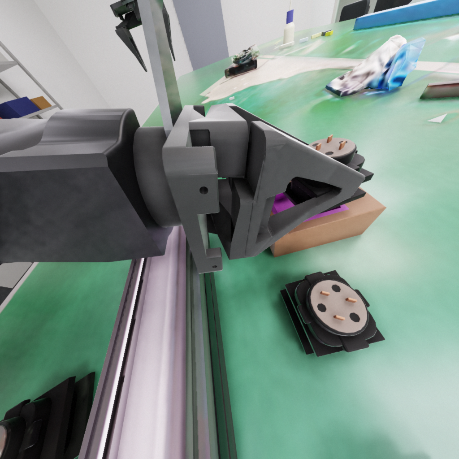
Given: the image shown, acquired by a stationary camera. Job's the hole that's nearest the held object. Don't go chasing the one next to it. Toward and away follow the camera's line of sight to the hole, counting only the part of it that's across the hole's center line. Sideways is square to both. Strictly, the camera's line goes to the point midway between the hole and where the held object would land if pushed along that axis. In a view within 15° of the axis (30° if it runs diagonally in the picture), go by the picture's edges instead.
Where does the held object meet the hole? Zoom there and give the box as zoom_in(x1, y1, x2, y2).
zoom_in(230, 120, 410, 300)
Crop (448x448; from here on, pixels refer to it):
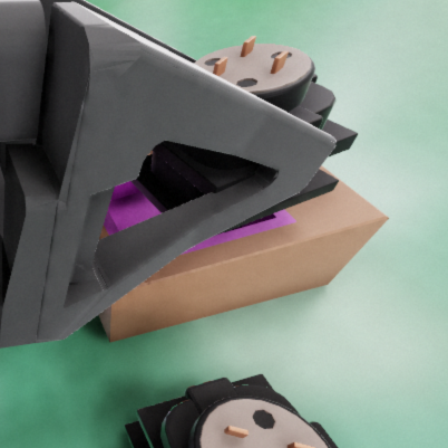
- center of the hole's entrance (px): [172, 196]
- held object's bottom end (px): [215, 181]
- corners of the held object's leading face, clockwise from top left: [122, 173], [233, 130], [333, 191], [191, 245]
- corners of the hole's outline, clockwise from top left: [90, 179], [204, 144], [277, 217], [134, 258]
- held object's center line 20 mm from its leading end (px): [230, 124]
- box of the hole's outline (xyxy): [90, 144, 277, 258]
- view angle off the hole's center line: 47 degrees
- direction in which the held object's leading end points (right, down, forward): [0.24, 0.62, 0.75]
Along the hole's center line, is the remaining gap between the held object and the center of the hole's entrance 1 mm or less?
no
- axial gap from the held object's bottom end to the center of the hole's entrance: 9 mm
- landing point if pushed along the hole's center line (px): [208, 202]
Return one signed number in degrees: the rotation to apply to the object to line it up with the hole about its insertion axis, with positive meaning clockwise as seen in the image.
6
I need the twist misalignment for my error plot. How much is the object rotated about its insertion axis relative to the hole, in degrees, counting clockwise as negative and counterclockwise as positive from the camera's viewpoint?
6°
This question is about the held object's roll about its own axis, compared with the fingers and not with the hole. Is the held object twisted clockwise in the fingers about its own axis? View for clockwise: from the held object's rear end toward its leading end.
no
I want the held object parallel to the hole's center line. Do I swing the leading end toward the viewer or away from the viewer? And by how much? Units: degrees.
3 degrees away
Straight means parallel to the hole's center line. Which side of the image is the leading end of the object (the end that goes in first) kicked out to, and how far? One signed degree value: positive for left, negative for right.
-2°
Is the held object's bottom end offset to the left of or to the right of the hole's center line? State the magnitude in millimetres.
12 mm right
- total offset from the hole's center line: 12 mm
